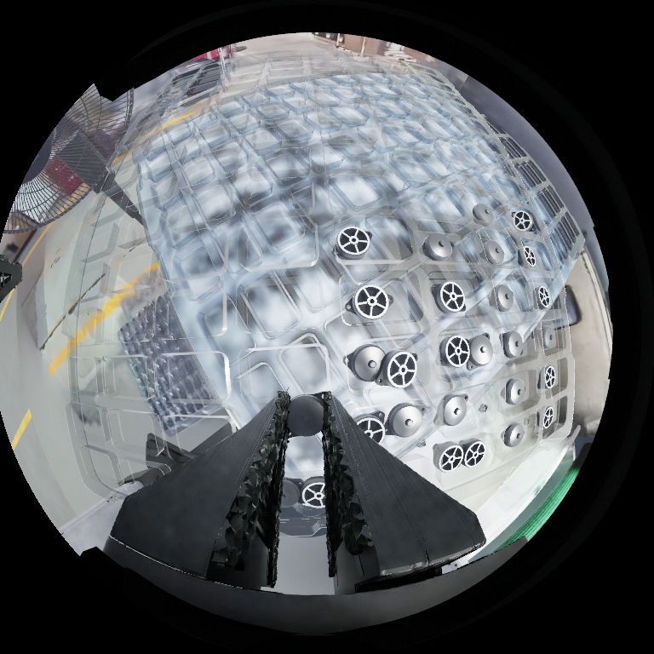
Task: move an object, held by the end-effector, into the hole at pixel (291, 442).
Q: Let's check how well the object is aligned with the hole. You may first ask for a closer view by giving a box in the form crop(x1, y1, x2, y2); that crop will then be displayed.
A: crop(190, 270, 410, 490)
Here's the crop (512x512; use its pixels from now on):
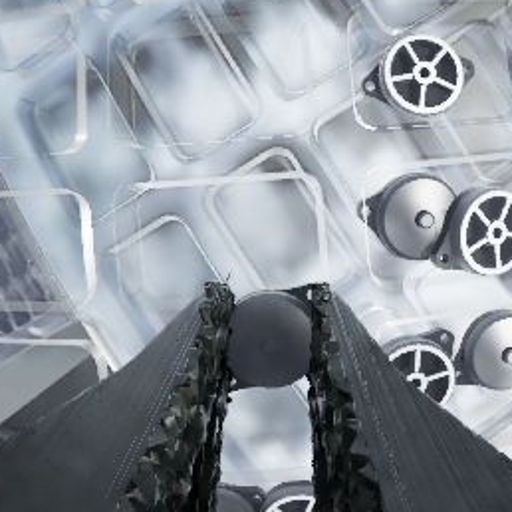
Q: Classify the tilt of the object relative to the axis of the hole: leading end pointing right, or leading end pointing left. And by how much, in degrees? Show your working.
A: Leading end at (270, 336)
10 mm back along its center line: (270, 347)
If it were straight, that would be at (270, 349)
The difference has a component of 0.2 px right
At about 5.76 px/mm, that's 0.2 / 5.76 = 0.0 mm
Its rear end leans asin(0.0 / 10) = 0° that way
=> 0°
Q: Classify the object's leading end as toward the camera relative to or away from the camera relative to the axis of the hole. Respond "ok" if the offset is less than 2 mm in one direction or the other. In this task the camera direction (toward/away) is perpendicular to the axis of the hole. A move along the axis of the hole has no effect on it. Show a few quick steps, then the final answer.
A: Leading end at (270, 336), hole at (237, 402)
Gap along the axis ≈ 3.2 mm
Pushed straight in, it lands at (271, 332)
Its miss has a component of 74.7 px toward the camera
Scale that way ≈ 4.63 px/mm
Offset = 74.7 / 4.63 = 16.1 mm
=> Toward
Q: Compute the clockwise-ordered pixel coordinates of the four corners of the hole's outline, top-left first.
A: (128, 345), (336, 332), (346, 450), (147, 460)
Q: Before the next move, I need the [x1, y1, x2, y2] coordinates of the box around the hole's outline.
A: [128, 332, 346, 460]
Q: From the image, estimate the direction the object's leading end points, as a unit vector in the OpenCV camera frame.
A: [-0.08, 0.16, 0.98]
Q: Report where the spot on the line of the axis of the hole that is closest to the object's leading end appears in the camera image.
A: (236, 408)
